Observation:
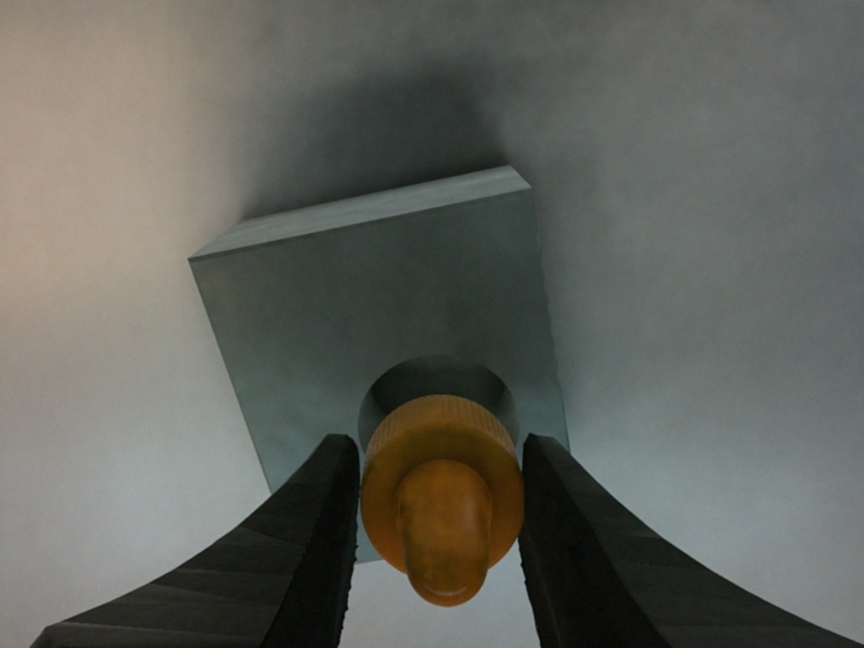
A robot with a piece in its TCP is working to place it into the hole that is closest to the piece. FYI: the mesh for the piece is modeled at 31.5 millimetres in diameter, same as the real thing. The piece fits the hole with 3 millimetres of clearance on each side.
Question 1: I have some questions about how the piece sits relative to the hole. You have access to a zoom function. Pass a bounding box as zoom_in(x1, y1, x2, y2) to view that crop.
zoom_in(180, 188, 640, 648)
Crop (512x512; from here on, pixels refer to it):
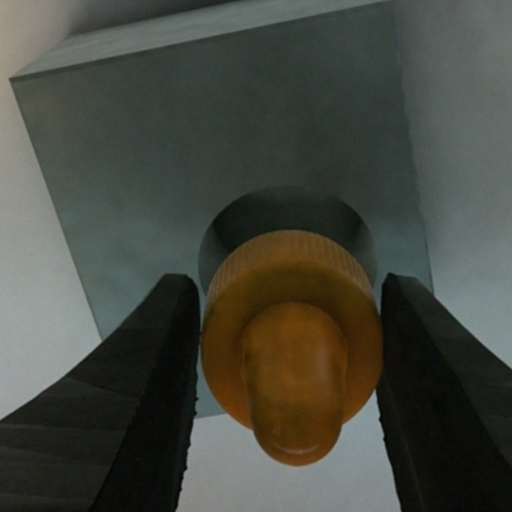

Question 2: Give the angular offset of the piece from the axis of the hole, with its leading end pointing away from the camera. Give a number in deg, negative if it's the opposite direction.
15

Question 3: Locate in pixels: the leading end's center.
[290, 312]

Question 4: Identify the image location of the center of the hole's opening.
[287, 267]

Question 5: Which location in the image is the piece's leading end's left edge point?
[205, 314]

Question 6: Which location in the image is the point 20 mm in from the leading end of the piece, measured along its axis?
[292, 353]

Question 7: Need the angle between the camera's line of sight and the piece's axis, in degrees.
19

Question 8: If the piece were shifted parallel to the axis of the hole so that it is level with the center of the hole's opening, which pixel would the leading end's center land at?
[288, 267]
